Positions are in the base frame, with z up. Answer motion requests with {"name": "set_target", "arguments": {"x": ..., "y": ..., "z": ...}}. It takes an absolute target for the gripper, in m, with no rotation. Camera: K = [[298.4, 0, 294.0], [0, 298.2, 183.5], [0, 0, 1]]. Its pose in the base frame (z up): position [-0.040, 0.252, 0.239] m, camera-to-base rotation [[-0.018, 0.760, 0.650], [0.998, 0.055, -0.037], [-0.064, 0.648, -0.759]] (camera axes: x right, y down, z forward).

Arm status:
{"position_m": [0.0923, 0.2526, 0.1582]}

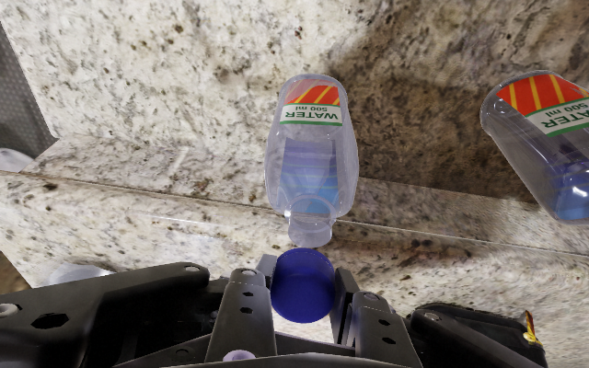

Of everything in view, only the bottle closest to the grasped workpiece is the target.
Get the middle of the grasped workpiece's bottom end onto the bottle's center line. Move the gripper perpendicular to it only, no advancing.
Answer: {"name": "set_target", "arguments": {"x": 0.0946, "y": 0.2552, "z": 0.1582}}
